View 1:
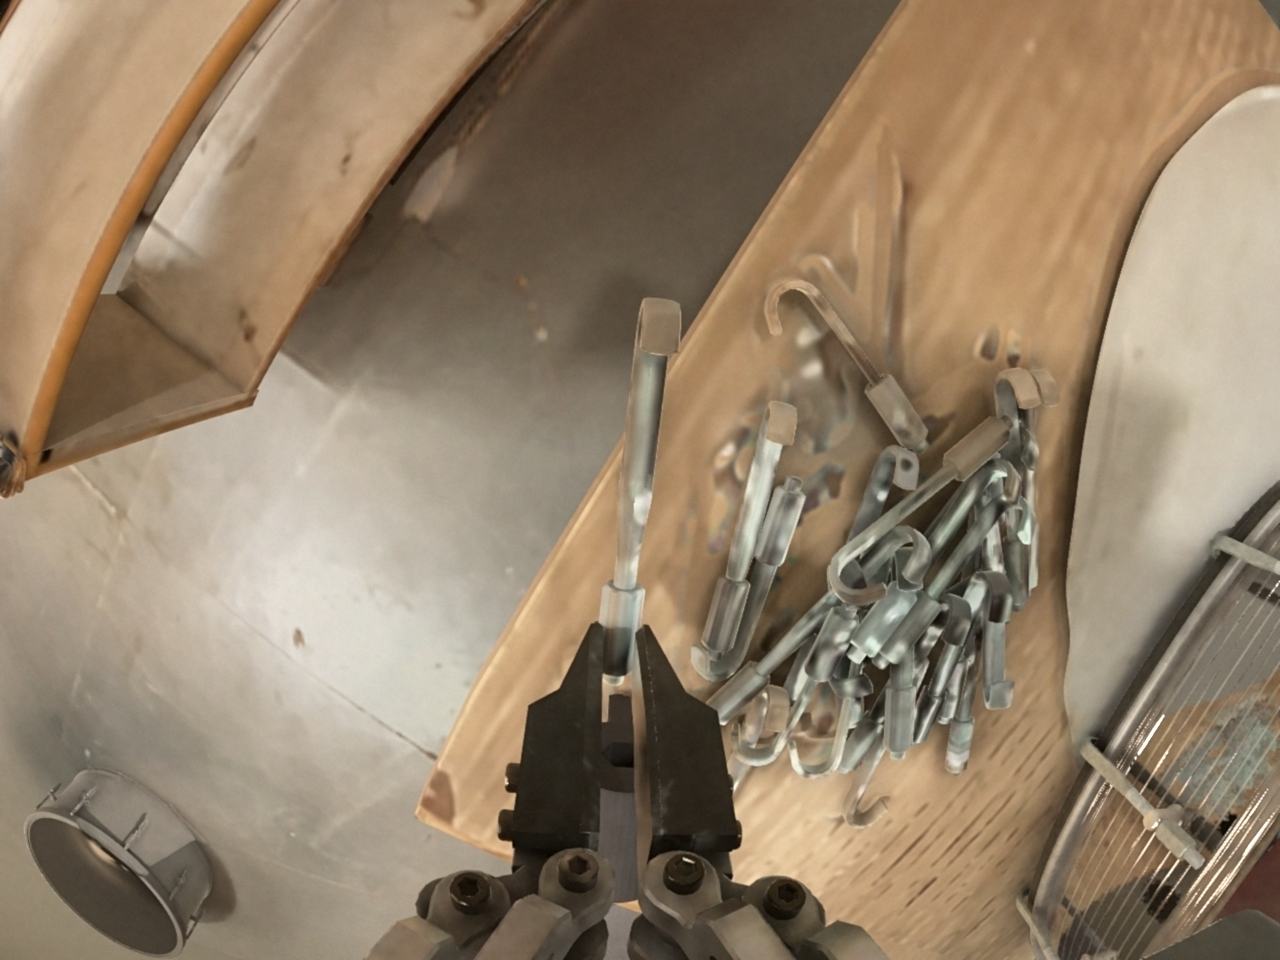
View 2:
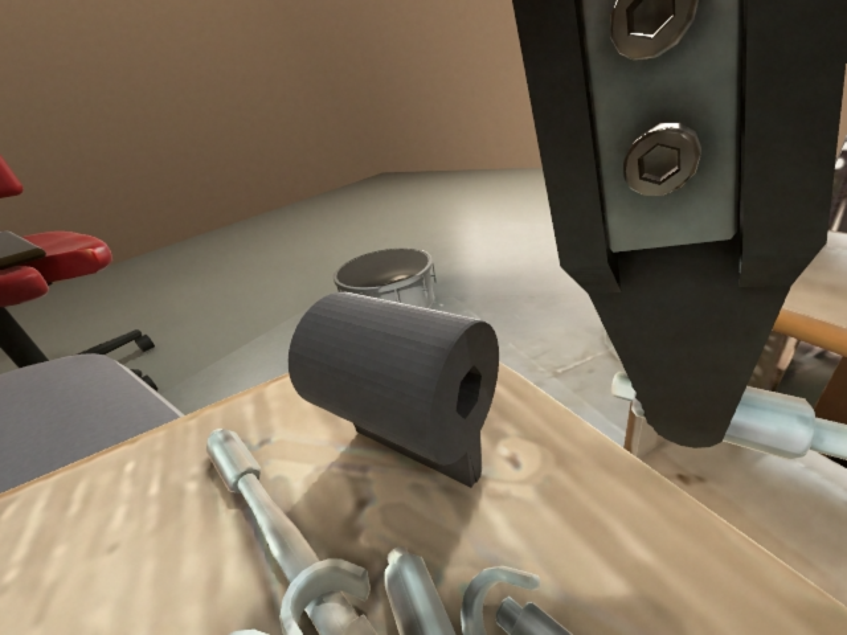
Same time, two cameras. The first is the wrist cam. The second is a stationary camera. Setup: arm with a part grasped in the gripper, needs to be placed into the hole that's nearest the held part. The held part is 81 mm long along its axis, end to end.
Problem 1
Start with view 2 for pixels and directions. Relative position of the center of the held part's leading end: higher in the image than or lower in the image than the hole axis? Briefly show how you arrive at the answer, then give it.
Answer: Leading end at [612, 383], hole at [469, 392]
Gap along the axis ≈ 25.4 mm
Pushed straight in, it lands at [478, 349]
Its miss has a component of 44.2 px toward the top of the picture
Scale that way ≈ 4.8 px/mm
Offset = 44.2 / 4.8 = 9.2 mm
So: Higher
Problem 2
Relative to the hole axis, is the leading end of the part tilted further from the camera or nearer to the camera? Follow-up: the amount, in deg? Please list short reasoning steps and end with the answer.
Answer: If it were straight, the part would be seen about 86° from end-on
It's seen about 85° from end-on
Its rear end leans 86 - 85 = 1° nearer to the camera, so its leading end points further from the camera
So: 1° further
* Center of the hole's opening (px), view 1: [624, 754]
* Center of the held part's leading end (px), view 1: [612, 682]
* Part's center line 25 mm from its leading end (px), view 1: [625, 578]
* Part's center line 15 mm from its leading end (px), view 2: [724, 411]
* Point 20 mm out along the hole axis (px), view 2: [568, 425]
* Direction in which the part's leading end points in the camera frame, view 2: [-0.81, -0.17, 0.56]
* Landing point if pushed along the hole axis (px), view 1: [603, 772]
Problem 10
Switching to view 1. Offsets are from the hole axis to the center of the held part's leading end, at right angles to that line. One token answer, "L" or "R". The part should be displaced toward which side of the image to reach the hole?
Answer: R
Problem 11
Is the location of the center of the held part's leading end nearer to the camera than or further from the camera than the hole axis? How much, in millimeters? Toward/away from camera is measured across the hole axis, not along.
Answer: 8.2 mm nearer
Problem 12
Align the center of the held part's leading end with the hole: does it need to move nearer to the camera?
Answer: No
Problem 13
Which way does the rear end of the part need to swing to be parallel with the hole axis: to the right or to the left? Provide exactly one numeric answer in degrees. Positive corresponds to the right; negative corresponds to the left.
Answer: -1
